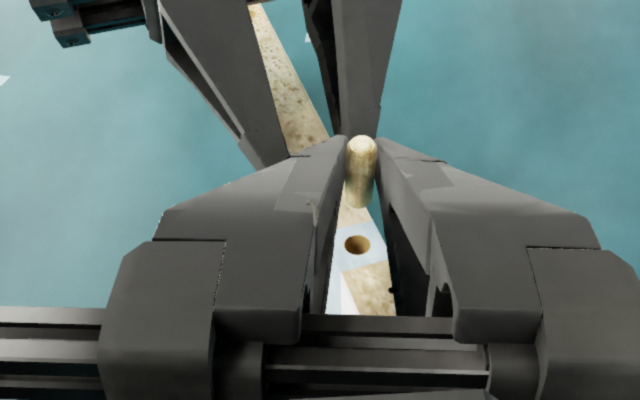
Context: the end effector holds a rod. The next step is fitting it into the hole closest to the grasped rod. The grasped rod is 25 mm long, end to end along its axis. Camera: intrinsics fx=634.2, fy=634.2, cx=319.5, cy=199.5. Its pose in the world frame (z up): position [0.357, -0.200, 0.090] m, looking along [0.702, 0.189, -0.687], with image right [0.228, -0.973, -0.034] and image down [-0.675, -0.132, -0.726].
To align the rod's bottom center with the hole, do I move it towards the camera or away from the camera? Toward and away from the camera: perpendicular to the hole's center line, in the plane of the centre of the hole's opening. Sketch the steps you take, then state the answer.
Bottom at [358, 199], hole at [357, 244]
Gap along the axis ≈ 17.0 mm
Pushed straight in, it lands at [357, 239]
Its miss has a component of 5.0 px away from the camera
Scale that way ≈ 2.41 px/mm
Offset = 5.0 / 2.41 = 2.1 mm
Answer: towards
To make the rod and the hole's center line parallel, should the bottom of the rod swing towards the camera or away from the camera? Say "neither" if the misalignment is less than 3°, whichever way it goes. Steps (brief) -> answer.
If it were straight, the rod would be seen about 47° from end-on
It's seen about 35° from end-on
Its back end leans 47 - 35 = 12° towards the camera, so its bottom points away from the camera
Answer: towards
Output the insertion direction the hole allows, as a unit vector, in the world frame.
[0.00, 0.00, -1.00]
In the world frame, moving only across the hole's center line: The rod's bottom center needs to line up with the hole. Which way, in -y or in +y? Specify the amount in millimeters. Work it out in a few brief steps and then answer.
Move right ≈ -0.1 mm, along [0.18, -0.98, 0.00]
Move away from the camera ≈ -2.1 mm, along [0.98, 0.18, 0.00]
y: -0.1 × -0.98 + -2.1 × 0.18 = -0.3 mm
Answer: -y, 0.3 mm
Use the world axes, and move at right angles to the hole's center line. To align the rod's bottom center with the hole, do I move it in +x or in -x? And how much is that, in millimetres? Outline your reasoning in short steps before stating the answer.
Move right ≈ -0.1 mm, along [0.18, -0.98, 0.00]
Move away from the camera ≈ -2.1 mm, along [0.98, 0.18, 0.00]
x: -0.1 × 0.18 + -2.1 × 0.98 = -2.1 mm
Answer: -x, 2.1 mm
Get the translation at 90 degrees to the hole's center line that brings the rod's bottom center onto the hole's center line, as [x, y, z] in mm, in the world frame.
[-2.1, -0.2, 0.0]
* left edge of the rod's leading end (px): [344, 199]
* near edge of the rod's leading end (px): [358, 211]
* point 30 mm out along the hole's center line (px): [358, 170]
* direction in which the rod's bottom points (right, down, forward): [0.01, 0.57, 0.82]
